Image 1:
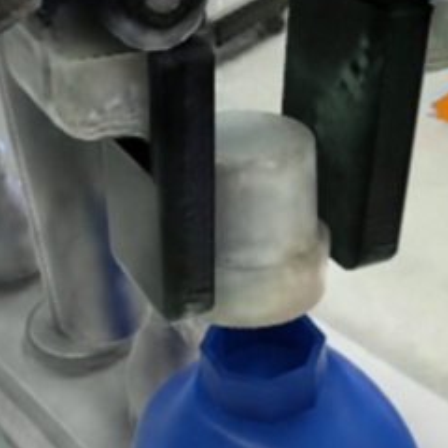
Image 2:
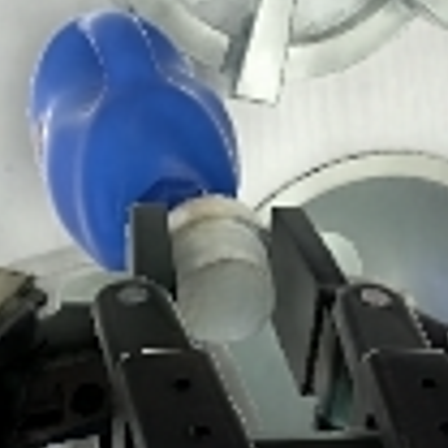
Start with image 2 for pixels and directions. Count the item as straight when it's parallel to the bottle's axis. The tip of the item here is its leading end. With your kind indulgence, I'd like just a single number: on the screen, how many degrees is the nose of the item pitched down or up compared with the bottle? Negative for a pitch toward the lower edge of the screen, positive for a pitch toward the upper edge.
+3°
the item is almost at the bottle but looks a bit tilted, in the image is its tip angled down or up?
its tip is angled up.
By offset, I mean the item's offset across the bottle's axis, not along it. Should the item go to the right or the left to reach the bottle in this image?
The left
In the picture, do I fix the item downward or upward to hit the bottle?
Fix it downward in the picture.
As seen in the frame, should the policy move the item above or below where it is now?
Below
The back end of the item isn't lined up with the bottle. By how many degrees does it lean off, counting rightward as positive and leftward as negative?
-8°
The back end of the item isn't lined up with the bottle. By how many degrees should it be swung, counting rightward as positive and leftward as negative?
+8°
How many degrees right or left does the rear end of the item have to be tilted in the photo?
8° right.
